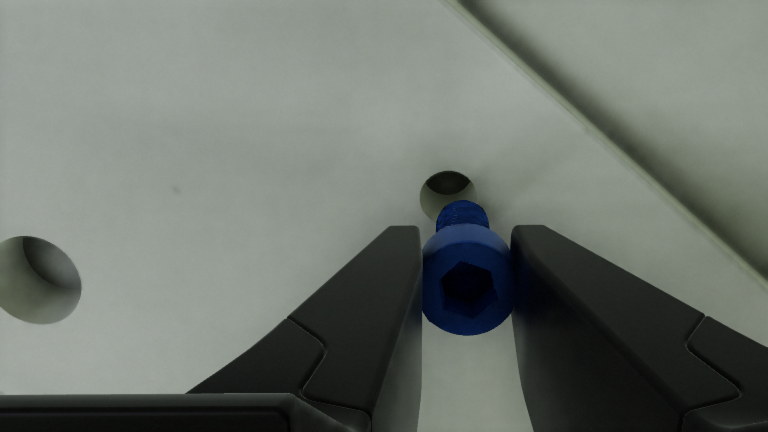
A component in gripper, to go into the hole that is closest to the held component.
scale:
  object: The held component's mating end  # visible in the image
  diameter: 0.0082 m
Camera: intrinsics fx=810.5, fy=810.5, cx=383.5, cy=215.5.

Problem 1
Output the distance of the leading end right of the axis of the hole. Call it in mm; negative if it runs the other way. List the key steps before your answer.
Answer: Leading end at (462, 223), hole at (448, 198)
Gap along the axis ≈ 2.8 mm
Pushed straight in, it lands at (461, 217)
Its miss has a component of 12.3 px right
Scale that way ≈ 6.22 px/mm
Offset = 12.3 / 6.22 = 2.0 mm
=> 2.0
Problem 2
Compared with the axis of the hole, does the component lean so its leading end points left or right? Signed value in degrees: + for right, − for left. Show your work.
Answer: Leading end at (462, 223)
20 mm back along its center line: (465, 267)
If it were straight, that would be at (466, 278)
The difference has a component of 0.4 px left
At about 7.41 px/mm, that's 0.4 / 7.41 = 0.1 mm
Its rear end leans asin(0.1 / 20) = 0° that way
=> 0
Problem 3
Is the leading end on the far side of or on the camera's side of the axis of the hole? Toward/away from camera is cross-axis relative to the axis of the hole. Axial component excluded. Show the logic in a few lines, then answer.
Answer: Leading end at (462, 223), hole at (448, 198)
Gap along the axis ≈ 2.8 mm
Pushed straight in, it lands at (461, 217)
Its miss has a component of 20.1 px away from the camera
Scale that way ≈ 5.8 px/mm
Offset = 20.1 / 5.8 = 3.5 mm
=> far side
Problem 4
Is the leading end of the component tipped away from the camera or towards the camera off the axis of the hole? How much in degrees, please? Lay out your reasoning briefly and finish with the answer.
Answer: Leading end at (462, 223)
20 mm back along its center line: (465, 267)
If it were straight, that would be at (466, 278)
The difference has a component of 10.8 px towards the camera
At about 6.69 px/mm, that's 10.8 / 6.69 = 1.6 mm
Its rear end leans asin(1.6 / 20) = 5° that way, so its leading end points away from the camera
=> away, 5°
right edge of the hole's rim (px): (476, 196)
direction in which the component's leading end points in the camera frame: [0.07, -0.29, 0.96]
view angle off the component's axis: 17°
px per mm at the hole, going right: 6.2
